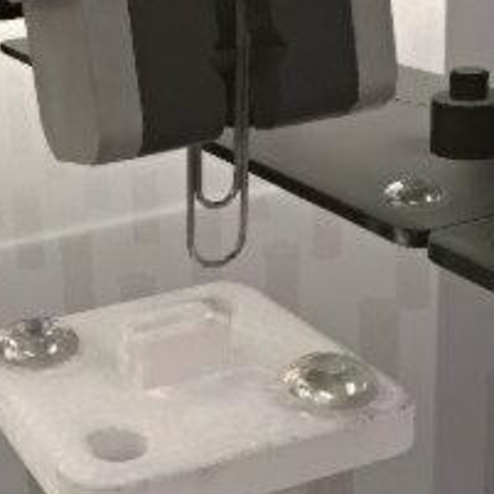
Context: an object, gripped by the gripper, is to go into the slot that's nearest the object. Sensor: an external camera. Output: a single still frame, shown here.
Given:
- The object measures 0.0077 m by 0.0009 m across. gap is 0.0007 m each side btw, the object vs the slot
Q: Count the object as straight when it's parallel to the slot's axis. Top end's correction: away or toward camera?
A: away
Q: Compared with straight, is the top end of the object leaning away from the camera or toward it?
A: Toward
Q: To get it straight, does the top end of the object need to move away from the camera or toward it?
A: Away
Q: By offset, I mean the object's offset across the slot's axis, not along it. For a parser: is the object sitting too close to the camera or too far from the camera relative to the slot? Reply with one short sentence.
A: It is too far from the camera.
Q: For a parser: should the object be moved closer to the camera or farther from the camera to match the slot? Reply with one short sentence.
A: It should be moved closer to the camera.
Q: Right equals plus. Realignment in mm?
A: -5 mm
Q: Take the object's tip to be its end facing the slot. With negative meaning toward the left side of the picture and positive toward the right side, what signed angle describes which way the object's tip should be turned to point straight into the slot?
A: +2°
